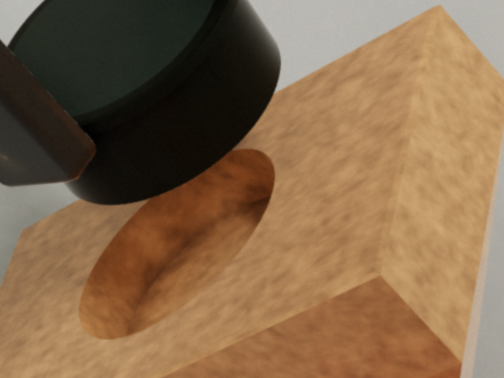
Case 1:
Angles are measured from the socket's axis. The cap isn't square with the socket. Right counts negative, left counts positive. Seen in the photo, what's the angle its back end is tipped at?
-6°
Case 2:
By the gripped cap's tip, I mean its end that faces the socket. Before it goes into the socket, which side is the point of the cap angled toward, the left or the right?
It's angled toward the left.
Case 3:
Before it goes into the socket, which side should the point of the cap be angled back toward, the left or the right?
It should be angled back toward the right.
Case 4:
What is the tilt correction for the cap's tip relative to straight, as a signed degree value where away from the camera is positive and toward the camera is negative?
-11°
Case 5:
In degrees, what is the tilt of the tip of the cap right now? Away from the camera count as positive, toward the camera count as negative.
+11°
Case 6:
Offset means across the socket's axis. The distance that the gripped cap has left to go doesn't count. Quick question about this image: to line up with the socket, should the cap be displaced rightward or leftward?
It should be displaced leftward.
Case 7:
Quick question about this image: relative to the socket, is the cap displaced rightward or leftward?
It's displaced rightward.
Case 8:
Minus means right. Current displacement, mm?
-14.9 mm
